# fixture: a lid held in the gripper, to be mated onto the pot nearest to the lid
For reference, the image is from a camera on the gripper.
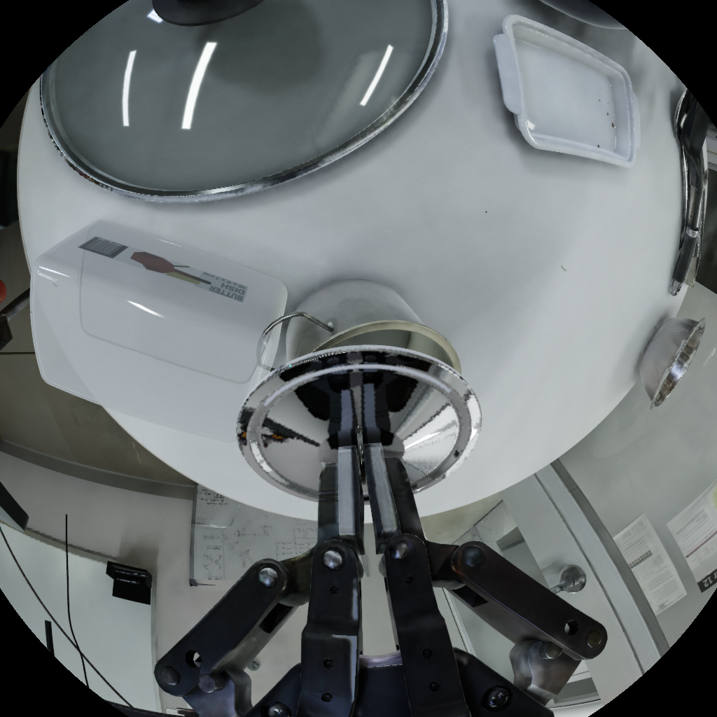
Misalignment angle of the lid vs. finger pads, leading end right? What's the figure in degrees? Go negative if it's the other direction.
0

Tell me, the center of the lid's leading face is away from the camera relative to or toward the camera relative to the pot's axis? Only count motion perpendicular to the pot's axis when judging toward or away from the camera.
Toward

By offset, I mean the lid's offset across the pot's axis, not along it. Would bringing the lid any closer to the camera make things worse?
Yes

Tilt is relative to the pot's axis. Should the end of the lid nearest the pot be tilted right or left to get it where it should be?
left

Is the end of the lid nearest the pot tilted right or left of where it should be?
right

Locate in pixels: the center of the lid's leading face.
(360, 447)

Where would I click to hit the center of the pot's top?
(377, 405)

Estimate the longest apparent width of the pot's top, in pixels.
187 px

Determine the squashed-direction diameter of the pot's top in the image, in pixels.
131 px

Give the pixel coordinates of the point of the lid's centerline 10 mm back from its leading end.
(362, 467)

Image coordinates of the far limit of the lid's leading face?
(382, 498)

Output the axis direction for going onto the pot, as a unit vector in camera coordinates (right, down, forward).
[-0.22, -0.57, 0.79]

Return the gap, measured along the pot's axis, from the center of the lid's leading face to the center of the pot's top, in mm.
32.5 mm

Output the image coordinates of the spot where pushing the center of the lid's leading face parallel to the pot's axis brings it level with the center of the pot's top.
(345, 394)
